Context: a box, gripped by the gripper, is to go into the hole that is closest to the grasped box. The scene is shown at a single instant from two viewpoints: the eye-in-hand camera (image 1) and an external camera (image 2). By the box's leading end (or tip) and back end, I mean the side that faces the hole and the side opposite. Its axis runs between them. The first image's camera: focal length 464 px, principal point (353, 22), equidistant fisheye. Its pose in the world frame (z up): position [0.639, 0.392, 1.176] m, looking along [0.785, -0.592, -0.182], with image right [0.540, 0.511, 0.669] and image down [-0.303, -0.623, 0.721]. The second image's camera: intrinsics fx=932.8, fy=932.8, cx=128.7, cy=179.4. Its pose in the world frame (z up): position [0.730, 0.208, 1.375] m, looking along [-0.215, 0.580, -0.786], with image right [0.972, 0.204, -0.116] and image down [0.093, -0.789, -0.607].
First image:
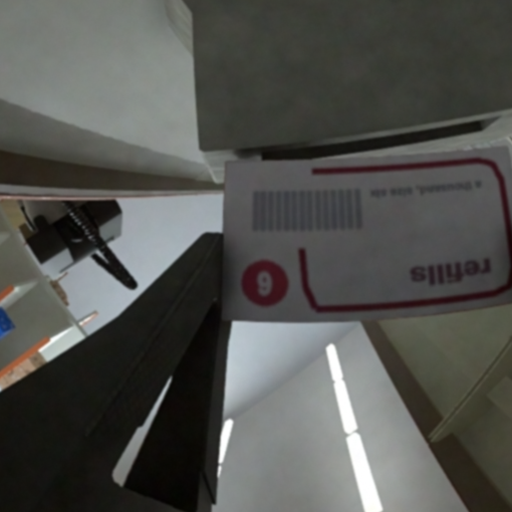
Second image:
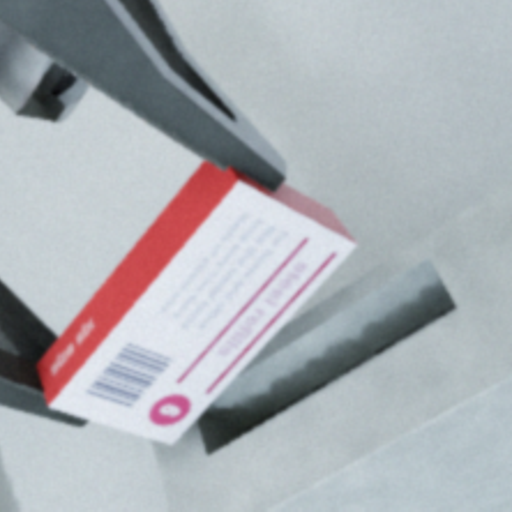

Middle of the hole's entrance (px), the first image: (385, 142)
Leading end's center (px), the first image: (368, 164)
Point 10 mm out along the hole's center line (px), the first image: (394, 178)
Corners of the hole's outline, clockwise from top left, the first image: (261, 152), (502, 115), (482, 131), (261, 165)
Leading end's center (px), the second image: (250, 330)
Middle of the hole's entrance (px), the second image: (314, 360)
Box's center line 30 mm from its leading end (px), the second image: (152, 289)
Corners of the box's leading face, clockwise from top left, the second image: (331, 209), (359, 244), (172, 446), (156, 404)
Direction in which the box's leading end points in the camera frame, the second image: [0.76, 0.37, 0.53]
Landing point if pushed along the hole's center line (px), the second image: (267, 341)
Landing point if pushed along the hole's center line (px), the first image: (361, 135)

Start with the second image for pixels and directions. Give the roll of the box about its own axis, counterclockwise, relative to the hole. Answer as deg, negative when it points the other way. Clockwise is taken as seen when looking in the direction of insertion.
10.4

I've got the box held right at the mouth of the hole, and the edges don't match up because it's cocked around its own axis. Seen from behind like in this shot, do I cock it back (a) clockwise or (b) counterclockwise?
a

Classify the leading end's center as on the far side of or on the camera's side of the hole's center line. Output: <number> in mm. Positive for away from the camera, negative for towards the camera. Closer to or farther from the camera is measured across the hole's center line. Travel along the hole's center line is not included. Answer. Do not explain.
13.8

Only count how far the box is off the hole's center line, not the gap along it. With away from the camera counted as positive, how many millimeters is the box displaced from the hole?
13.8 mm

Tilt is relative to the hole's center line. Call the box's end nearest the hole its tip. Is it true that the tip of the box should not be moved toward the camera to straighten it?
Yes

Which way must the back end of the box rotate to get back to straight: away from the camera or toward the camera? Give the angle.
Toward the camera, 7.0°
